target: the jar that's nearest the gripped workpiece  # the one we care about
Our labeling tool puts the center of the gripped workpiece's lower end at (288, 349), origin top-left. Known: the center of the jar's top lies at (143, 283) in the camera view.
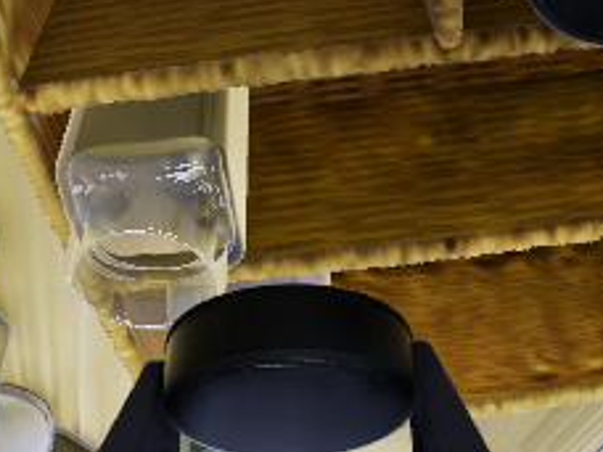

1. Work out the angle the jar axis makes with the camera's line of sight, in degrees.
52°

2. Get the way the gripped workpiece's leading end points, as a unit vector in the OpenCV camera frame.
[0.03, -0.73, 0.68]

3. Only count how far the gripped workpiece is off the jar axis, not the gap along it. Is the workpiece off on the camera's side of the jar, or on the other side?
the camera's side

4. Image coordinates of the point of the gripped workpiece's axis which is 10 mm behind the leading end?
(289, 400)

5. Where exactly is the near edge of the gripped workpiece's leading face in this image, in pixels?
(306, 281)

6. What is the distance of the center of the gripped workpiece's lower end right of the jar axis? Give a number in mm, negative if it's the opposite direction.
29.6

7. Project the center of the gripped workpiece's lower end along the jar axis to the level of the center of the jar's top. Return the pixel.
(285, 217)

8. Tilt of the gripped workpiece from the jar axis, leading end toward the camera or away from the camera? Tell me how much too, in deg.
toward, 6°

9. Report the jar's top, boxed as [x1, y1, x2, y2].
[62, 227, 226, 331]
